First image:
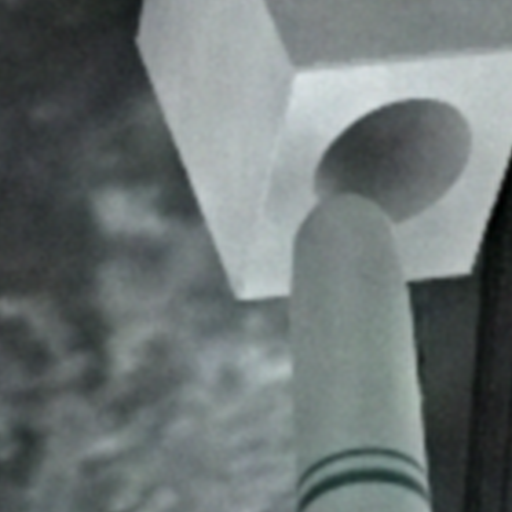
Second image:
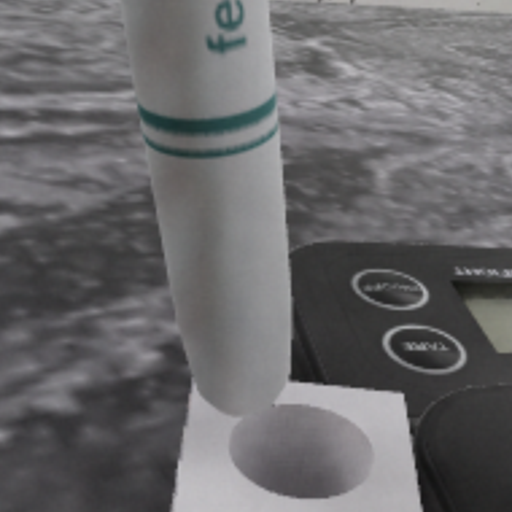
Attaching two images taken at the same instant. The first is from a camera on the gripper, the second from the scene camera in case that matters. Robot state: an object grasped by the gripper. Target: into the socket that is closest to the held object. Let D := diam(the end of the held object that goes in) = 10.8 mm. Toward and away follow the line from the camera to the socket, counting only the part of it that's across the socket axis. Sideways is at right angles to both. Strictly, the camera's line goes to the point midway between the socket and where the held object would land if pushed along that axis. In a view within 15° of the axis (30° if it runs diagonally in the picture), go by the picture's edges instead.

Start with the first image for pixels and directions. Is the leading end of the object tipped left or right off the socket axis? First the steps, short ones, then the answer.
Leading end at (342, 213)
20 mm back along its center line: (355, 394)
If it were straight, that would be at (414, 380)
The difference has a component of 59.0 px left
At about 12.19 px/mm, that's 59.0 / 12.19 = 4.8 mm
Its rear end leans asin(4.8 / 20) = 14° that way, so its leading end points right
So: Right
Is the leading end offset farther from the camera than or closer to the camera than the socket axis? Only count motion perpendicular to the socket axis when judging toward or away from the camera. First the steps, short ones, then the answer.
The first image: leading end at (342, 213), socket at (392, 166)
The second image: leading end at (246, 400), socket at (302, 448)
Let g be the gap along the axis, d the offset away from the first image's camera, and s the offset to the right in the first image
s ≈ -5.5 mm
In the first image it looks 1.6 mm out along the axis: 0.74 g + 0.67 d + 0.01 s = 1.6
In the second image it looks 3.6 mm out along the axis: 0.78 g - 0.49 d + 0.39 s = 3.6
Solving: g = 5.3 mm, d = -3.3 mm
So: Closer
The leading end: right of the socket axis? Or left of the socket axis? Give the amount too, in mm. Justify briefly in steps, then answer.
Leading end at (342, 213), socket at (392, 166)
Gap along the axis ≈ 5.3 mm
Pushed straight in, it lands at (324, 172)
Its miss has a component of 64.4 px left
Scale that way ≈ 11.62 px/mm
Offset = 64.4 / 11.62 = 5.5 mm
So: Left, 5.5 mm
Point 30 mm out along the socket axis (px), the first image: (503, 414)
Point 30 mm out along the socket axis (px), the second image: (361, 186)
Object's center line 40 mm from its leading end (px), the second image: (197, 8)
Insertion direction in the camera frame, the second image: [-0.26, 0.88, 0.39]
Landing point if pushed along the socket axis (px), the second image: (238, 442)
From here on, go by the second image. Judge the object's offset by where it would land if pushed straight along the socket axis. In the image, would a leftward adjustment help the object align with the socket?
No
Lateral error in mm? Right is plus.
-6.5 mm
